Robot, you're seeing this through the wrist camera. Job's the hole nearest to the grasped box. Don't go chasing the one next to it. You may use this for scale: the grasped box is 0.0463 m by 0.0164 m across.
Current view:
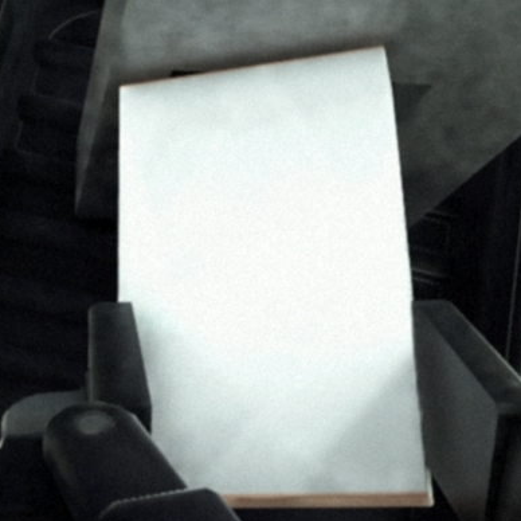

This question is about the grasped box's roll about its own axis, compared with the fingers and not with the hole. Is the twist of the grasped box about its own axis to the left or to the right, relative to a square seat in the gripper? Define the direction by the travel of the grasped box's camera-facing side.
Left
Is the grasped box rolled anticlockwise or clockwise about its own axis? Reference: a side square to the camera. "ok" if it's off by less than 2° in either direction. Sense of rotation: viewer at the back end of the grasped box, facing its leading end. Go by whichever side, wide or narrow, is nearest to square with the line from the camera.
Anticlockwise
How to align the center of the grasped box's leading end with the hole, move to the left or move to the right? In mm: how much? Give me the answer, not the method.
Right, 6 mm
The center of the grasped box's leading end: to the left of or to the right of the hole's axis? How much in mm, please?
Left, 6 mm
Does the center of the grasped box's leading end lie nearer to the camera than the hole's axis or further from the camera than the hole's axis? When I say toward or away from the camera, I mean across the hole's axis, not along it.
Nearer
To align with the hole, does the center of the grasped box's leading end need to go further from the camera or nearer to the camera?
Further
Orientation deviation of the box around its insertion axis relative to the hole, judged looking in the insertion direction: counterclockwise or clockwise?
counterclockwise
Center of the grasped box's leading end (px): (254, 86)
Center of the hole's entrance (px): (290, 99)
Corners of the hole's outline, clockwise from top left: (171, 69), (433, 84), (396, 125), (156, 112)
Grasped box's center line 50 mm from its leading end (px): (267, 359)
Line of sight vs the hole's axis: 64.4°
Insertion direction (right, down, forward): [0.02, -0.94, 0.34]
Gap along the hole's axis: 1 mm
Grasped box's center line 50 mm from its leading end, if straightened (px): (266, 360)
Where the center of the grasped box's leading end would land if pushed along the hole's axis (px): (254, 79)
